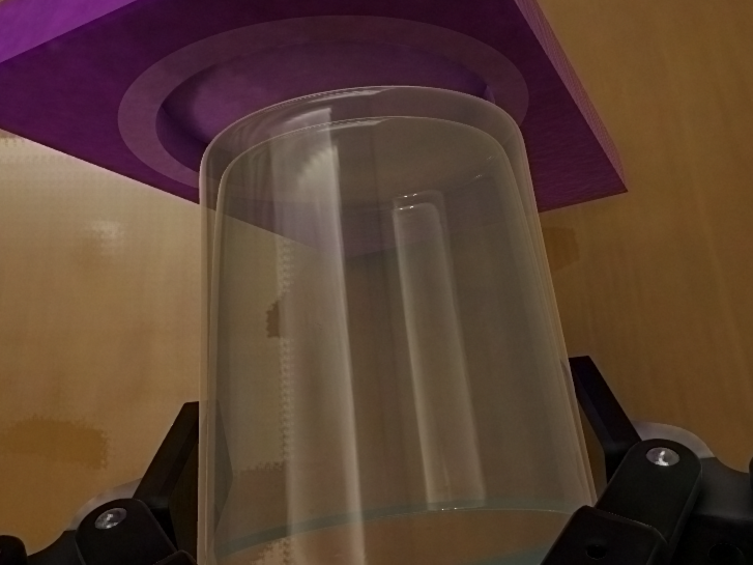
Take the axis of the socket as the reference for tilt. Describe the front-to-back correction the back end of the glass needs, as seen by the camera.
Leaning toward the camera
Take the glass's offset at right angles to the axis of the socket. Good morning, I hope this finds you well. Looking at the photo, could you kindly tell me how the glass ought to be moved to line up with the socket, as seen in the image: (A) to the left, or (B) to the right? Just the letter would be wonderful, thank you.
A
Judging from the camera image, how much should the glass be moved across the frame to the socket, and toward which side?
7.6 mm toward the left
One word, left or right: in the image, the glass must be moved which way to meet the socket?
left
